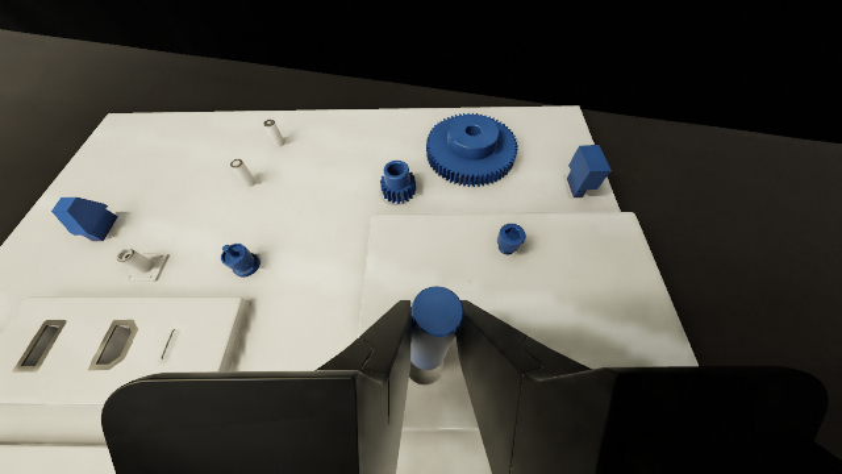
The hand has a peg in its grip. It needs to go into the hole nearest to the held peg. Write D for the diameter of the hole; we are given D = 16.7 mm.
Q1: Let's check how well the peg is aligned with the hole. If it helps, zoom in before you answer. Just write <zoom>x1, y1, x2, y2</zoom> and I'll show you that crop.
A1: <zoom>350, 250, 490, 390</zoom>
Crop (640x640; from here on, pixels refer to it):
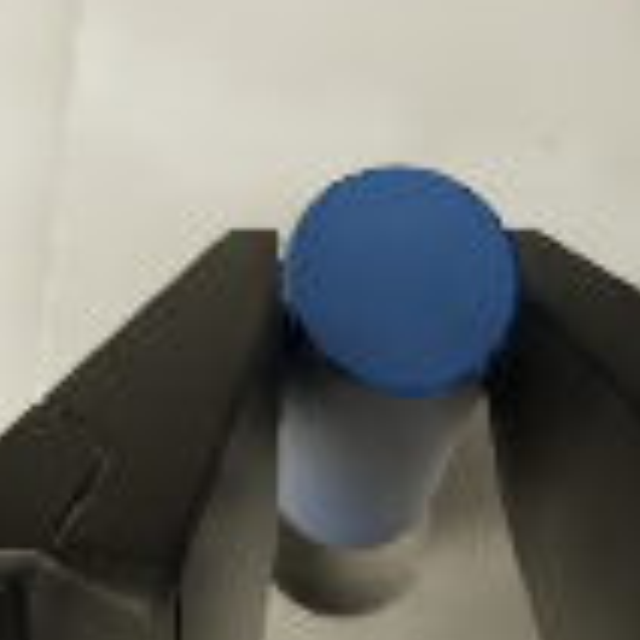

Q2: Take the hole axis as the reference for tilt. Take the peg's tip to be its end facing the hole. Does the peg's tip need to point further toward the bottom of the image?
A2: No

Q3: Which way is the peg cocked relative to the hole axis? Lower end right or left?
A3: Left

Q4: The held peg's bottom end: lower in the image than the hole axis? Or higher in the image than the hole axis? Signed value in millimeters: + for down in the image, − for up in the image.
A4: -4.4

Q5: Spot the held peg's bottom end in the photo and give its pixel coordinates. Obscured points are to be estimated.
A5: (352, 462)

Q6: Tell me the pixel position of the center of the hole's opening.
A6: (341, 519)

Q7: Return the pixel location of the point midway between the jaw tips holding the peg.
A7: (360, 294)

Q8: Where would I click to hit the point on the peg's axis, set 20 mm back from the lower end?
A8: (368, 400)

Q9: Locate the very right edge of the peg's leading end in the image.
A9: (436, 463)

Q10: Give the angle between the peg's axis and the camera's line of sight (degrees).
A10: 14

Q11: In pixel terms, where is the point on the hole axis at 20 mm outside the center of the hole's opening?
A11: (337, 482)

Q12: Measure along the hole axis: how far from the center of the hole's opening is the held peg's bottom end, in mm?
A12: Hard to tell when looking along the axis: about 0 to 11 mm. A side view would settle it.

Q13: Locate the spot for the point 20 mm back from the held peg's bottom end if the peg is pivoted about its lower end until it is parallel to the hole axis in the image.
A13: (349, 415)

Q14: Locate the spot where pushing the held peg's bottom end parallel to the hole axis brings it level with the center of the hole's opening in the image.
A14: (352, 471)
